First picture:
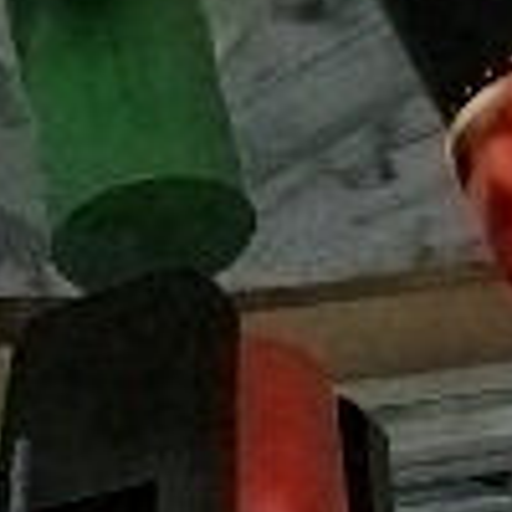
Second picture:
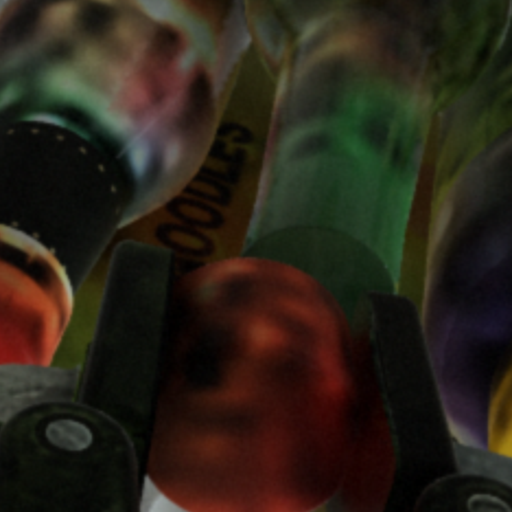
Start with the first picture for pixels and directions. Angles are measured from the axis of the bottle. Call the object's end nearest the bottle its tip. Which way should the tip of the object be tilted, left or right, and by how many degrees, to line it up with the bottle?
Left, 9.3 degrees

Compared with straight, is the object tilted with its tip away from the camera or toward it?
It's tilted with its tip away from the camera.

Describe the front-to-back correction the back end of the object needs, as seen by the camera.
Leaning away from the camera

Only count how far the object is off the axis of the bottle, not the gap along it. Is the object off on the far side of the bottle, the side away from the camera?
Yes

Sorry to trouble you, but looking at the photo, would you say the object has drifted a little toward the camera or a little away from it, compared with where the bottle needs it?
away

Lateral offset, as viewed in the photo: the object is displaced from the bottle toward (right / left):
Right

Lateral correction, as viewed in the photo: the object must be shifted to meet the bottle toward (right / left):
Left
